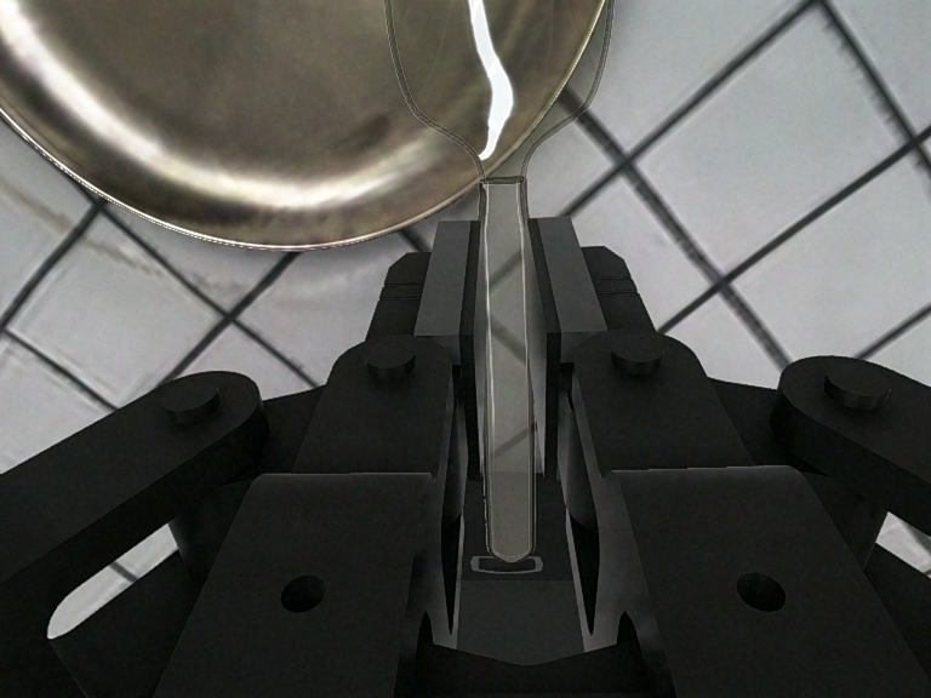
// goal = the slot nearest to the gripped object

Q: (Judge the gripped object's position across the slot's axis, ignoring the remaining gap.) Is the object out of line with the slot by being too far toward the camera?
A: Yes

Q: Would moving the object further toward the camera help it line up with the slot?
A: No

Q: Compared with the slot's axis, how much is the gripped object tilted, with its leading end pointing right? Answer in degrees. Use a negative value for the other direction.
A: +1

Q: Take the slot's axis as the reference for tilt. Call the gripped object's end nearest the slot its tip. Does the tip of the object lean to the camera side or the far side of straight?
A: It leans to the far side, by 5°.

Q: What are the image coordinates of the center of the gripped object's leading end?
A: (511, 561)

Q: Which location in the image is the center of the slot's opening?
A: (506, 564)

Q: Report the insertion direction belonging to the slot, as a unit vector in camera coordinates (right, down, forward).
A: [0.03, 0.90, 0.43]

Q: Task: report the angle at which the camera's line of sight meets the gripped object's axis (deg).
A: 42

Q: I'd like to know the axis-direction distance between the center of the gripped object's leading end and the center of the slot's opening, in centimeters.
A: 0.46

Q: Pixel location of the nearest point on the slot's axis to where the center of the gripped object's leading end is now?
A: (506, 549)

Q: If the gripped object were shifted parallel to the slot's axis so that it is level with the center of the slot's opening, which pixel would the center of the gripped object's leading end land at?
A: (511, 577)
